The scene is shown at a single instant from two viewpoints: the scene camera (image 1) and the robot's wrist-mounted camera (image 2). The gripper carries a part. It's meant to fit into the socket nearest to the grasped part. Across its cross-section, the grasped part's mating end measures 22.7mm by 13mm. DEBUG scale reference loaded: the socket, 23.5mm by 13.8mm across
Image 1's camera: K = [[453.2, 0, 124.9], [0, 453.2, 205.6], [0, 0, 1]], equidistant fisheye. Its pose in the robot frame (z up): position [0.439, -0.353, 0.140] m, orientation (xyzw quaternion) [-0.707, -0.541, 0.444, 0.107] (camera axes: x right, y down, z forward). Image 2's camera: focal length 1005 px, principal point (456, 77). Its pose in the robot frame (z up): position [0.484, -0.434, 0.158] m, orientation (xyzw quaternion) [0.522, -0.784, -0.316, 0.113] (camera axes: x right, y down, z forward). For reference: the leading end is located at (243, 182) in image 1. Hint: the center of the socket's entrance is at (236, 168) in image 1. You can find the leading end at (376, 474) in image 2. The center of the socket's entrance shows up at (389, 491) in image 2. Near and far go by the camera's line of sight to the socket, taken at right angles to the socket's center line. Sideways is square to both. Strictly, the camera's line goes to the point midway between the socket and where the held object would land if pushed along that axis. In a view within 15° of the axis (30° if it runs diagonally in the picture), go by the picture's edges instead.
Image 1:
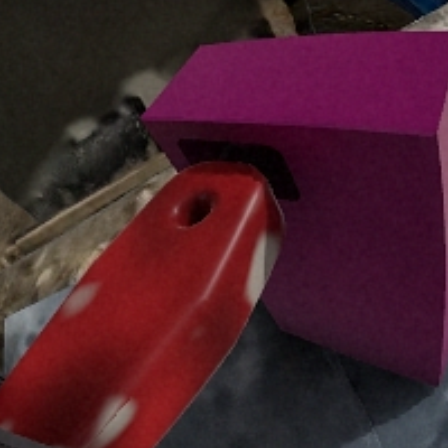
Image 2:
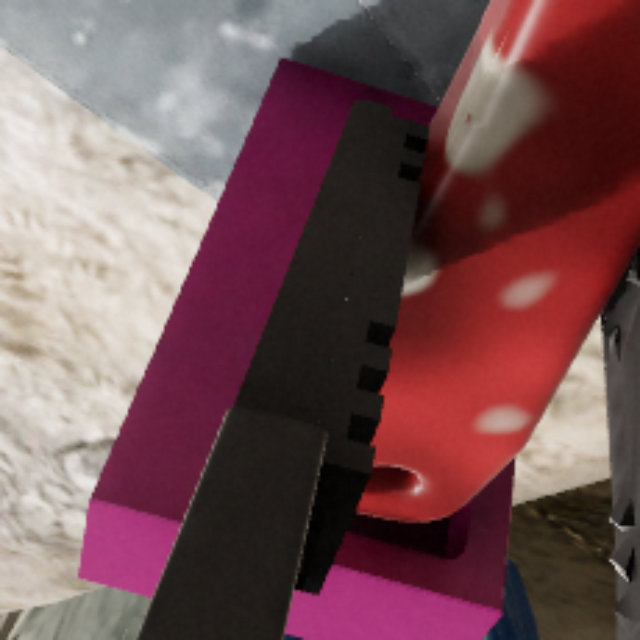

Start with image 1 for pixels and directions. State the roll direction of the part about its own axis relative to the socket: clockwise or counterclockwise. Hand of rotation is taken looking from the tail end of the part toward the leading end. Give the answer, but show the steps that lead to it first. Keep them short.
Across its leading end, its midline runs from (228, 155) to (255, 206)
Matched to the socket, that would run from (230, 155) to (254, 206)
So it's rolled about 3° counterclockwise
Final answer: counterclockwise
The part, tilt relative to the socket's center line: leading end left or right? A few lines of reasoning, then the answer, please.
Leading end at (243, 182)
30 mm back along its center line: (143, 322)
If it were straight, that would be at (147, 326)
The difference has a component of 5.9 px left
At about 6.54 px/mm, that's 5.9 / 6.54 = 0.9 mm
Its tail end leans asin(0.9 / 30) = 2° that way, so its leading end points right
Final answer: right
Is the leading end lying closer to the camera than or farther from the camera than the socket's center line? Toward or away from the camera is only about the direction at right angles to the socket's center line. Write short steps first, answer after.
Image 1: leading end at (243, 182), socket at (236, 168)
Image 2: leading end at (376, 474), socket at (389, 491)
Let g be the gap along the axis, d the offset away from image 1's camera, and s the offset to the right in image 1
s ≈ 2.3 mm
In image 1 it looks 1.3 mm out along the axis: 0.86 g + 0.51 d - 0.01 s = 1.3
In image 2 it looks 1.0 mm out along the axis: 0.49 g + 0.78 d + 0.38 s = 1.0
Solving: g = 2.3 mm, d = -1.3 mm
Final answer: closer
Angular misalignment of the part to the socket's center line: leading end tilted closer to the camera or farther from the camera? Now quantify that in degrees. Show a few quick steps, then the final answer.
If it were straight, the part would be seen about 61° from end-on
It's seen about 58° from end-on
Its tail end leans 61 - 58 = 3° closer to the camera, so its leading end points farther from the camera
Final answer: 3° farther
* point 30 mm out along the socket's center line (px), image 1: (143, 307)
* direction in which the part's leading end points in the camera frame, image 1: [0.59, -0.72, 0.36]
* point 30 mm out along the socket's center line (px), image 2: (453, 375)
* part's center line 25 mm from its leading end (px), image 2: (423, 386)
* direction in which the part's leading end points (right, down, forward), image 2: [-0.28, 0.69, 0.67]
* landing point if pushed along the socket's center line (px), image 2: (372, 482)
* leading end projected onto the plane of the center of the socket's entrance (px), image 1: (248, 172)
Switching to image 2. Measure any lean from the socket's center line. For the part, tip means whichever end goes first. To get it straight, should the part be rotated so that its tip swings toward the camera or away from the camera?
Toward the camera
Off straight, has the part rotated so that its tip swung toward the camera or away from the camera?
Away from the camera
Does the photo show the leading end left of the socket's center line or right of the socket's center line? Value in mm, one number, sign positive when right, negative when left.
-2.6
